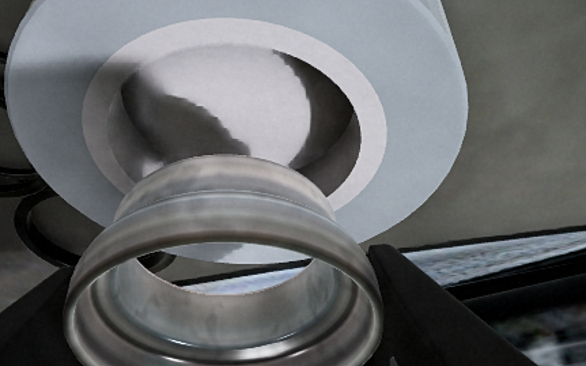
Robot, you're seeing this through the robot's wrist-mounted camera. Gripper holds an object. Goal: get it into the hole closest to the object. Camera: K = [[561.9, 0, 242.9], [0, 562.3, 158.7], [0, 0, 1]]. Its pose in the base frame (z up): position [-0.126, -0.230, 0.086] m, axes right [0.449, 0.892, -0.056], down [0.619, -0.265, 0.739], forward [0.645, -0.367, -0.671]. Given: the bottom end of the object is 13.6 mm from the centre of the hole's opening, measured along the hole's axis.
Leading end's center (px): (225, 234)
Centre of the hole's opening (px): (233, 146)
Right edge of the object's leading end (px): (334, 239)
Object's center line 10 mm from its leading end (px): (225, 290)
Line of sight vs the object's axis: 50°
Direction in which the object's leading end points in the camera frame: [-0.02, -0.67, 0.74]
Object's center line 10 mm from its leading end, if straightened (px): (220, 293)
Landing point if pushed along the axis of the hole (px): (231, 168)
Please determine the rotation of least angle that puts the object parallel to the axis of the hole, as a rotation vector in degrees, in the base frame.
[6, 3, 0]
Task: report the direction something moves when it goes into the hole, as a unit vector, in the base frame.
[0.00, 0.00, -1.00]
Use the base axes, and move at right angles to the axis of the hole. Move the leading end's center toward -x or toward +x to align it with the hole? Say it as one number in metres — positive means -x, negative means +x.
+0.0046
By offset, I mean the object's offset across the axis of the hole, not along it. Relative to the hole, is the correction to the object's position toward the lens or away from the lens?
Toward the lens
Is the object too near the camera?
No
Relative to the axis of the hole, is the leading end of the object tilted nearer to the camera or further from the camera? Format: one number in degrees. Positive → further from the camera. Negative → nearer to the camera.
+6
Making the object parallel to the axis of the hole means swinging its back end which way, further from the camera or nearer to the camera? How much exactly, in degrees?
Further, 6°
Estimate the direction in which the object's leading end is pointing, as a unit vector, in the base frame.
[0.05, -0.11, -0.99]
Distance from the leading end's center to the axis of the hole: 0.0053 m
